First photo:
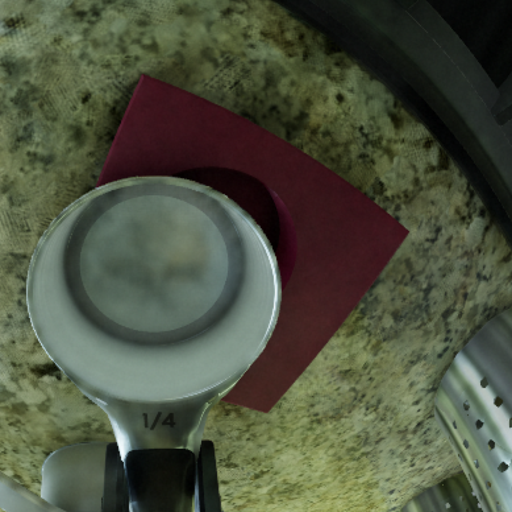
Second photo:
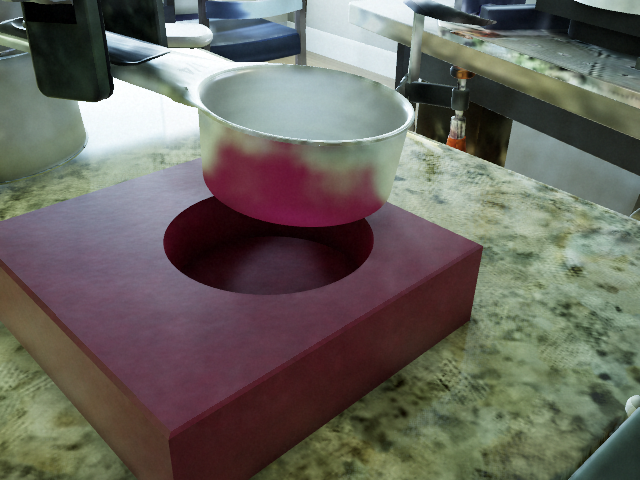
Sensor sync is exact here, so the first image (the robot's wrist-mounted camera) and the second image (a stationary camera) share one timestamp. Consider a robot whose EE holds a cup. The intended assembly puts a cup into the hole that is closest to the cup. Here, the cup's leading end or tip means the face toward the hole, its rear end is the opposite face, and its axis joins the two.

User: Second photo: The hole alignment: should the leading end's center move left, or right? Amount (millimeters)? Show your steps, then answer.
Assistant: Leading end at (297, 182), hole at (269, 233)
Gap along the axis ≈ 8.0 mm
Pushed straight in, it lands at (297, 207)
Its miss has a component of 27.4 px right
Scale that way ≈ 3.5 px/mm
Offset = 27.4 / 3.5 = 7.8 mm
=> left, 7.8 mm
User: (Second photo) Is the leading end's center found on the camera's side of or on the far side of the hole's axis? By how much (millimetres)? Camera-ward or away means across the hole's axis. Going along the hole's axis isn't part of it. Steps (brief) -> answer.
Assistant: The second photo: leading end at (297, 182), hole at (269, 233)
The first photo: leading end at (154, 267), hole at (209, 257)
Let g be the gap along the axis, d the offset away from the second photo's camera, and s the offset to the right in the second photo
s ≈ 7.8 mm
In the second photo it looks 14.7 mm out along the axis: 0.86 g + 0.51 d - 0.01 s = 14.7
In the first photo it looks -16.1 mm across the axis (right is positive): -1.0 d - 0.06 s = -16.1
Solving: g = 7.9 mm, d = 15.6 mm
=> far side, 15.6 mm
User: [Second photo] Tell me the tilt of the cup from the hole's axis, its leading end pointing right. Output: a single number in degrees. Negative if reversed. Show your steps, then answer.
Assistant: Leading end at (297, 182)
20 mm back along its center line: (303, 117)
If it were straight, that would be at (297, 117)
The difference has a component of 5.7 px right
At about 3.64 px/mm, that's 5.7 / 3.64 = 1.6 mm
Its rear end leans asin(1.6 / 20) = 5° that way, so its leading end points left
=> -5
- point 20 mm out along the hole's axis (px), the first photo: (221, 288)
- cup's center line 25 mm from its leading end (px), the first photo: (153, 307)
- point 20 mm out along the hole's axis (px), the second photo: (268, 167)
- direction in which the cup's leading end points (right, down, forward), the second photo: [-0.10, 0.85, 0.52]
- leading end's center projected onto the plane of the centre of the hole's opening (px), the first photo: (153, 256)
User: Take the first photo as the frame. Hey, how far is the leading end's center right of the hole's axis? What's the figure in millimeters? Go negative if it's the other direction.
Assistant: -17.0
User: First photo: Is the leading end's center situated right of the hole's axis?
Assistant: no
